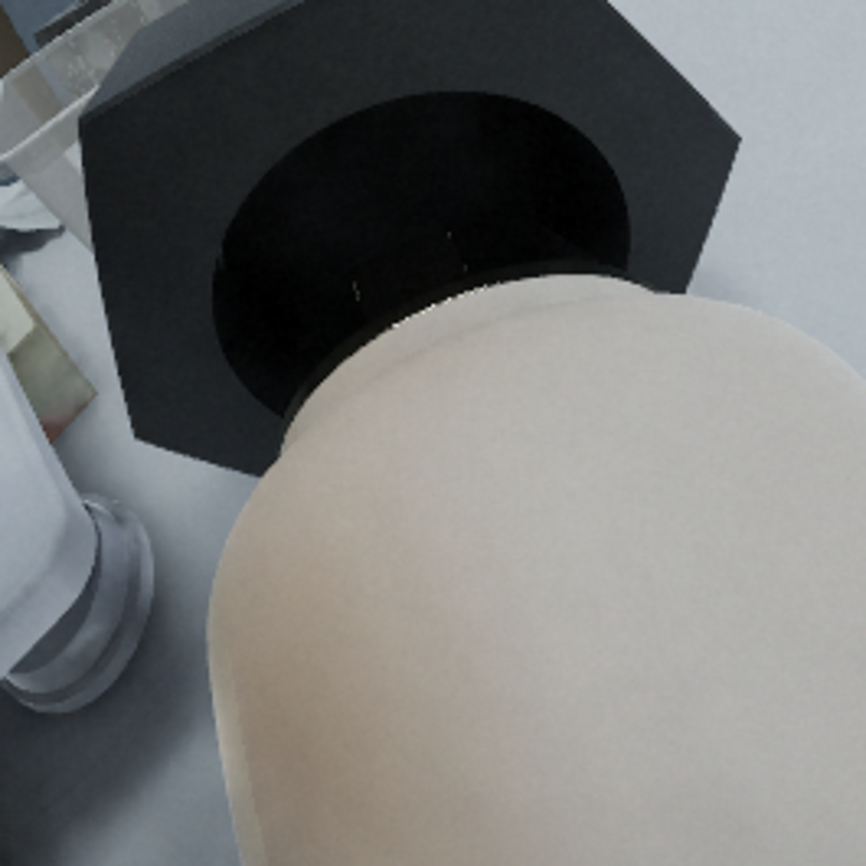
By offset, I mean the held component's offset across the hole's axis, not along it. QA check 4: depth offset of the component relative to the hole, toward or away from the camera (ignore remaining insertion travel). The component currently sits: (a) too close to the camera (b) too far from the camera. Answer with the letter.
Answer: b
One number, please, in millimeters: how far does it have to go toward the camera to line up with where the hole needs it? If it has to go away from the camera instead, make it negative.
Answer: +11.8 mm
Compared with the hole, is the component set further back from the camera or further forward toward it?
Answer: Further back
